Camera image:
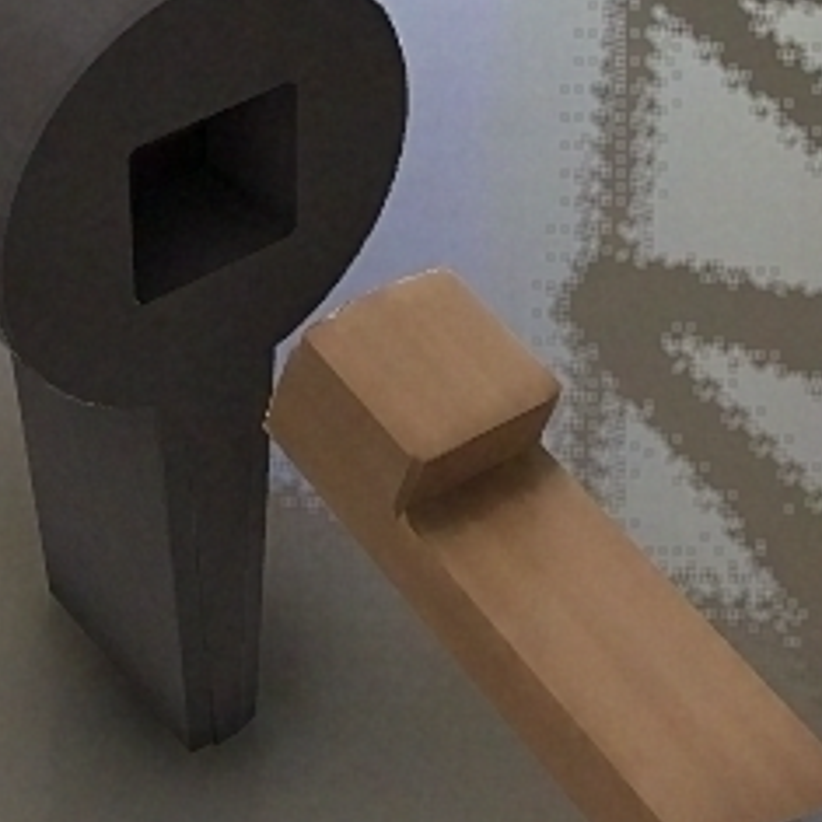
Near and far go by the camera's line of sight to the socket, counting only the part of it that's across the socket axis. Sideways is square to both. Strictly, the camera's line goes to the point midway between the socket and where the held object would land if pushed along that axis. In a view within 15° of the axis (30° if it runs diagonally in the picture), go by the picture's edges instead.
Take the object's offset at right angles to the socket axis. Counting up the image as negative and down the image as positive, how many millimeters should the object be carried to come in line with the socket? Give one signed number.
-2.0 mm
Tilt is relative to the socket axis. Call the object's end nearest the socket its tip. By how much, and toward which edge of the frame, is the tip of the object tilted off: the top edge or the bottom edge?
9° toward the top edge
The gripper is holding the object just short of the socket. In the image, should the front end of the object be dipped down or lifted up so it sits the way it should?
down
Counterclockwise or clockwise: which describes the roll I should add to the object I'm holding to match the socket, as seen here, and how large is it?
Counterclockwise, 3°.
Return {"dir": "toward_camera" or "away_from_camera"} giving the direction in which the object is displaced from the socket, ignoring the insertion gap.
{"dir": "toward_camera"}
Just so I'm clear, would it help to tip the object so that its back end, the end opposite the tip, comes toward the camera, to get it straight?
Yes
